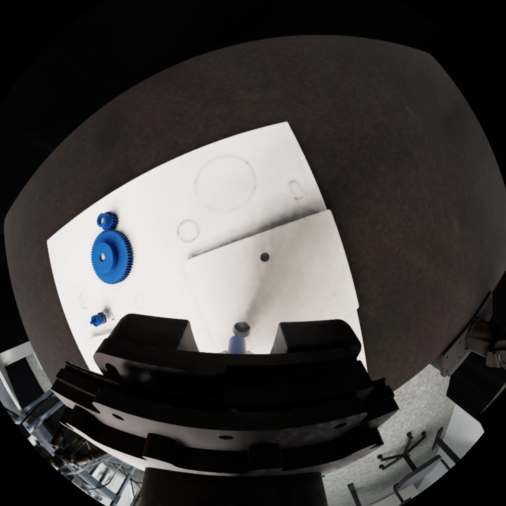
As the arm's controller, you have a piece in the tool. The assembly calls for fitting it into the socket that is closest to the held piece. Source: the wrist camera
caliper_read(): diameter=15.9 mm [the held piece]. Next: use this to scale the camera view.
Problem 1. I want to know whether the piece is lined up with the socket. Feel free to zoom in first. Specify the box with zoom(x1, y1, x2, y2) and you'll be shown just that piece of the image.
zoom(200, 280, 300, 380)
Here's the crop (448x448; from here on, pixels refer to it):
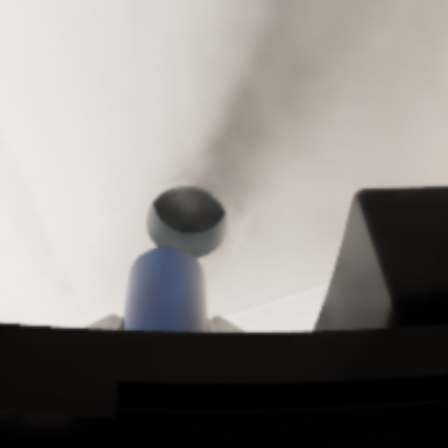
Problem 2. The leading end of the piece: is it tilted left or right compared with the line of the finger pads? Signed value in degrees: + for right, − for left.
0
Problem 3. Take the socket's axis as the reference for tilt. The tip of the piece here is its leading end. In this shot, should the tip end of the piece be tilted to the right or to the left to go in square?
It should be tilted to the right.
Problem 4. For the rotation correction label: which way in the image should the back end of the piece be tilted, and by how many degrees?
Left, 3°
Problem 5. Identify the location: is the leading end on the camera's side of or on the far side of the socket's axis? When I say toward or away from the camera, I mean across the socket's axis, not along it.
far side
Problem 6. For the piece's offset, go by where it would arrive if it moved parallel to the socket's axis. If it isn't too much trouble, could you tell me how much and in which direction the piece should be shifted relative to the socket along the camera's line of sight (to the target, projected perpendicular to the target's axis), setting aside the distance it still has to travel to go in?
8 mm toward the camera
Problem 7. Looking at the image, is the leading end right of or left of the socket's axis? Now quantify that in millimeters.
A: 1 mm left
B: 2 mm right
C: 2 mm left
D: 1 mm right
C
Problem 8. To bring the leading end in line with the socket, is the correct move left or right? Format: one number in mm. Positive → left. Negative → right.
-2
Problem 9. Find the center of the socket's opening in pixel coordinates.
(186, 223)
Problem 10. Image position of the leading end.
(166, 280)
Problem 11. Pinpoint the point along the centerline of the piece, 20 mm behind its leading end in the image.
(165, 325)
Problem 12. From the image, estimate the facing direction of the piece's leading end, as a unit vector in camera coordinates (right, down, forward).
[-0.06, 0.00, 1.00]
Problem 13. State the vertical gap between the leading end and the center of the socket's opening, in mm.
12 mm
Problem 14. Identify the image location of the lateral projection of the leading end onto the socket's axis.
(183, 246)
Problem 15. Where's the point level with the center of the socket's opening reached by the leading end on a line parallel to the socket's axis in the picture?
(171, 256)
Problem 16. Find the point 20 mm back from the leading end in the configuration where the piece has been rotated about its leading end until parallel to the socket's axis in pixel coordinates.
(158, 327)
